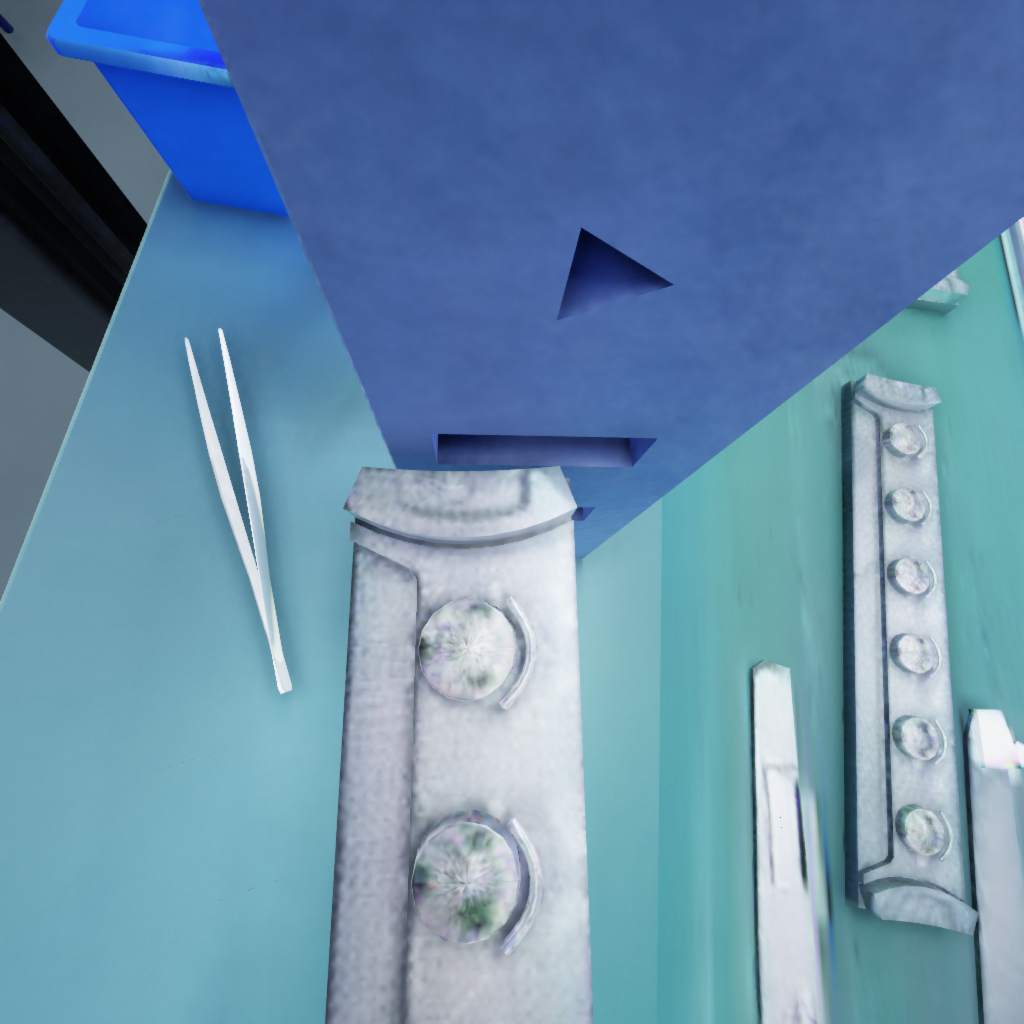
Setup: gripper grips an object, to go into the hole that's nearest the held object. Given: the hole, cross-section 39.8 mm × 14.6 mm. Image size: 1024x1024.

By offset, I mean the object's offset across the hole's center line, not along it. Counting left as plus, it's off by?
14 mm

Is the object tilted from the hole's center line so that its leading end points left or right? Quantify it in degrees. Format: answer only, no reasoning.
0°

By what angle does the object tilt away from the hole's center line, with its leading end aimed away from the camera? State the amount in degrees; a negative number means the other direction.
-3

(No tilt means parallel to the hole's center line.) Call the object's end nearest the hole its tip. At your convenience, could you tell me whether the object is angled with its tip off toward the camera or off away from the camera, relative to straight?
Toward

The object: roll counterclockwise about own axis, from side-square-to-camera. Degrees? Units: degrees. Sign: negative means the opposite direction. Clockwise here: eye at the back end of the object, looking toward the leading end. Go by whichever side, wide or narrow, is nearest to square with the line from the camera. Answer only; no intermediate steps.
4

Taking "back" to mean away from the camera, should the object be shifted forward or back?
back

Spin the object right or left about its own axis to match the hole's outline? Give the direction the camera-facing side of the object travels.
Right

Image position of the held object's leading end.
(464, 477)

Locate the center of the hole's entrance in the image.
(541, 452)

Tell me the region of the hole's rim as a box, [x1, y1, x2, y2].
[431, 433, 658, 467]

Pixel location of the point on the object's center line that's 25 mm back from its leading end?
(462, 617)

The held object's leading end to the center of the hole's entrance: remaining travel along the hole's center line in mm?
5 mm

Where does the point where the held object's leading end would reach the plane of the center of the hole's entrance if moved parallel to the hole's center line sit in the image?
(464, 450)

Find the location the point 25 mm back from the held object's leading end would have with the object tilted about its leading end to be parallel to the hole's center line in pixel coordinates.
(462, 616)

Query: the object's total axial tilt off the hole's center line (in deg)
3
